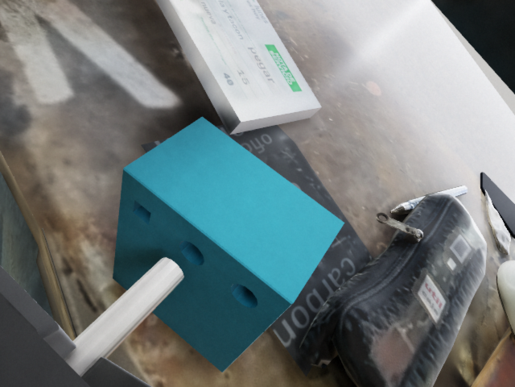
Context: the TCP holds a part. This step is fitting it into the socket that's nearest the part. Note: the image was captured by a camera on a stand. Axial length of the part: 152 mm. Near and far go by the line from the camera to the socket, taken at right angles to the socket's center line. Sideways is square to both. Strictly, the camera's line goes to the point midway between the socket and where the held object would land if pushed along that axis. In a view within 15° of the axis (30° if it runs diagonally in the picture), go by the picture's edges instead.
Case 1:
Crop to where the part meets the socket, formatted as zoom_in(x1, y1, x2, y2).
zoom_in(90, 220, 240, 370)
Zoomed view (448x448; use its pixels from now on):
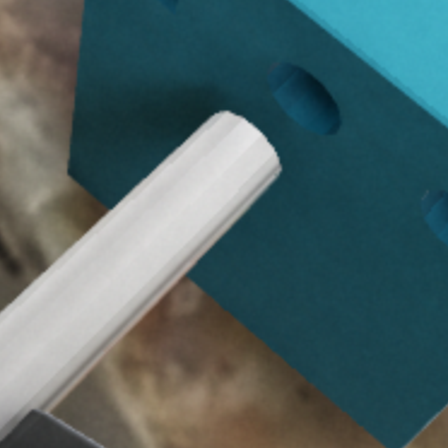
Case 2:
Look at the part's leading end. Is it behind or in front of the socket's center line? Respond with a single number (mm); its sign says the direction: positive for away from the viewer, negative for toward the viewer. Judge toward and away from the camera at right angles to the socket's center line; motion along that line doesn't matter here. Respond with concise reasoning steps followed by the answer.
Leading end at (246, 145), socket at (303, 99)
Gap along the axis ≈ 7.6 mm
Pushed straight in, it lands at (290, 102)
Its miss has a component of 12.4 px away from the viewer
Scale that way ≈ 4.13 px/mm
Offset = 12.4 / 4.13 = 3.0 mm
Answer: +3.0
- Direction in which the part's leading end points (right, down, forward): [0.54, -0.54, 0.65]
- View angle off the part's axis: 66°
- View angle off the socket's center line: 62°
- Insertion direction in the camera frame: [0.53, -0.54, 0.66]
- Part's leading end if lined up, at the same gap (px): (260, 142)
